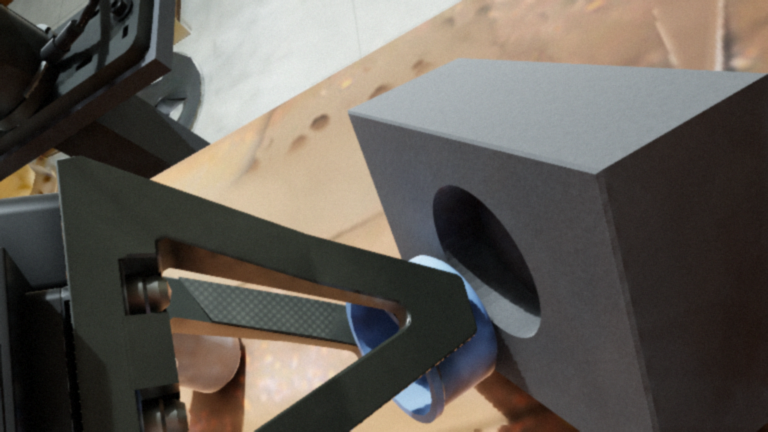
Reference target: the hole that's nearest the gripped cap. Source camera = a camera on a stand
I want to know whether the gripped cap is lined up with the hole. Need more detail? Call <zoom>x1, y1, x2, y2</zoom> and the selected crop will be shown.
<zoom>280, 50, 660, 430</zoom>
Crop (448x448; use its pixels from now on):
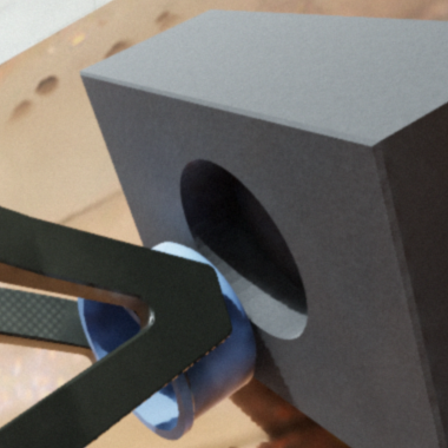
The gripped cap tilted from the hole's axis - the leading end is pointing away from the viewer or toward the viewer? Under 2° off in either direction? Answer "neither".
Away
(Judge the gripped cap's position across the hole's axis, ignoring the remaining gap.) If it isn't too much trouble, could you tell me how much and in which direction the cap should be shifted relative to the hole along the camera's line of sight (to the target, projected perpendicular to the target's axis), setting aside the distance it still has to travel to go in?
24.3 mm toward the camera
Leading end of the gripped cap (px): (206, 309)
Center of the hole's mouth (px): (238, 250)
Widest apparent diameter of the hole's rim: 205 px
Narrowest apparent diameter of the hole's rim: 80 px
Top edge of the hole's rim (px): (185, 165)
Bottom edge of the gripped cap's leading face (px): (249, 378)
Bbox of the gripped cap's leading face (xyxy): [158, 239, 261, 378]
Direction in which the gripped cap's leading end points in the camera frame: [0.80, -0.42, 0.42]
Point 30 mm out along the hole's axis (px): (94, 336)
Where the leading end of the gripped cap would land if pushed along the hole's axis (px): (216, 303)
